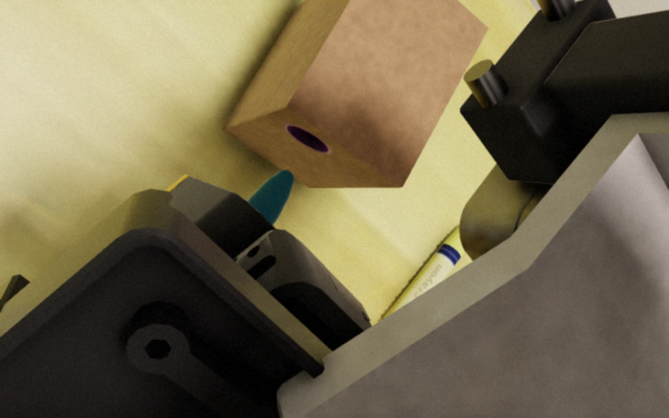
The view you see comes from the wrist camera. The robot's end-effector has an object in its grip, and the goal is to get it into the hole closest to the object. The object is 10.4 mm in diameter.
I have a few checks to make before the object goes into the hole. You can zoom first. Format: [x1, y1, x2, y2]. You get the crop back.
[230, 70, 380, 220]
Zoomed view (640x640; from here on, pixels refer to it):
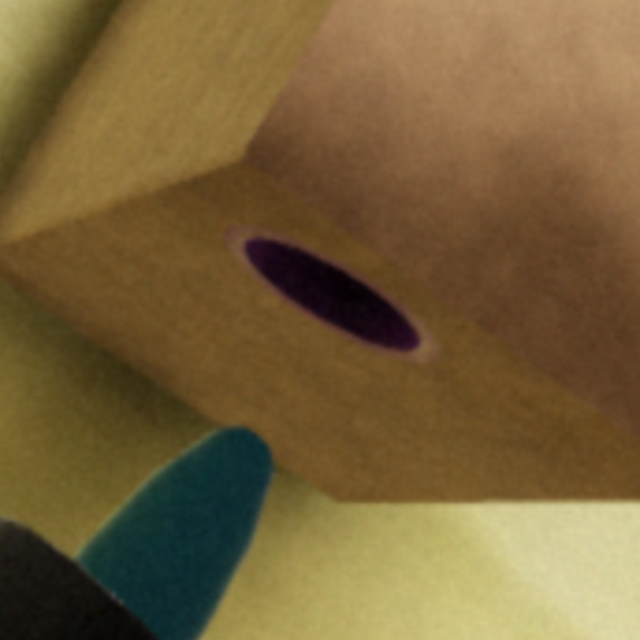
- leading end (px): (251,441)
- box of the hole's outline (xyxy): [244, 238, 419, 350]
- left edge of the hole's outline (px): (244,243)
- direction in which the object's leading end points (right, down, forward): [0.52, -0.77, 0.38]
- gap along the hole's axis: 11.8 mm
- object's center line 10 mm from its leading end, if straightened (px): (178,566)
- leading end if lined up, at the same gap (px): (247,439)
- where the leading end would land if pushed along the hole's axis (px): (336,298)
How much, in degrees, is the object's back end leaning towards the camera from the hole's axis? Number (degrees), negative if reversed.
12
